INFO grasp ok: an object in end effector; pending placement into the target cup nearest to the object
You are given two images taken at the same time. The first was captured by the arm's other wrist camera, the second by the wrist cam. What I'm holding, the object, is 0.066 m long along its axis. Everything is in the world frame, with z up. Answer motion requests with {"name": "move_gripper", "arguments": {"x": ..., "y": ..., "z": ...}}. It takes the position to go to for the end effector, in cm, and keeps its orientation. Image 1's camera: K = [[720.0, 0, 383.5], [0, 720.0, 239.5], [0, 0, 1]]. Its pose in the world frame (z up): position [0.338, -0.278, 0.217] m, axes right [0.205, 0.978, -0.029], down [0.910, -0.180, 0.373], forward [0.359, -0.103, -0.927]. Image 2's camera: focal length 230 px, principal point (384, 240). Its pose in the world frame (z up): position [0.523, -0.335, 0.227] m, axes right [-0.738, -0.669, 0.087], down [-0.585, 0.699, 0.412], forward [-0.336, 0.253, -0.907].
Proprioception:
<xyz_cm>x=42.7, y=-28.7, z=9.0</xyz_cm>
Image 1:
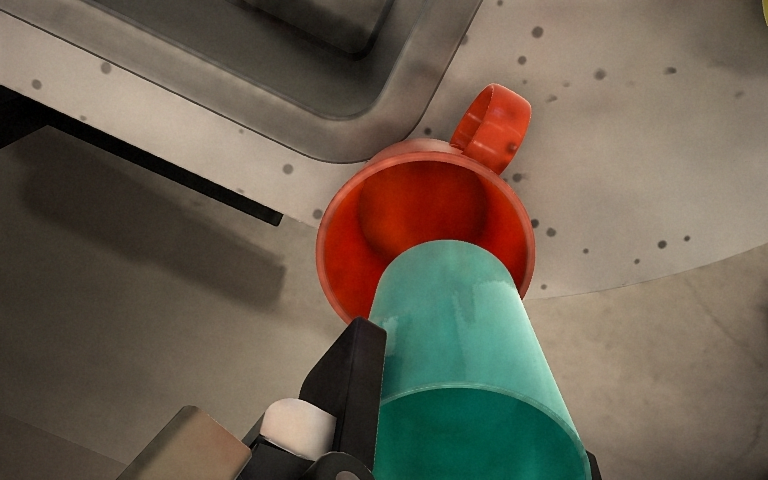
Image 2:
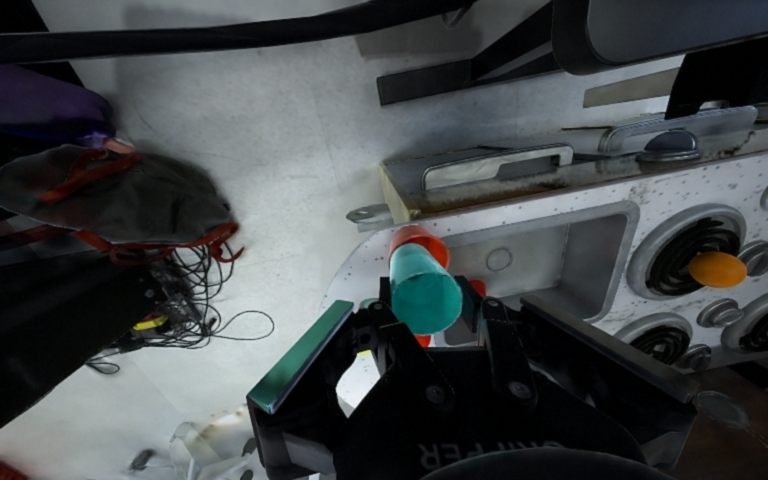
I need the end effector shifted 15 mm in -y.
{"name": "move_gripper", "arguments": {"x": 42.7, "y": -30.2, "z": 9.0}}
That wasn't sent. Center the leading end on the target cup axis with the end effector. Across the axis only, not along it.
{"name": "move_gripper", "arguments": {"x": 41.7, "y": -29.0, "z": 9.0}}
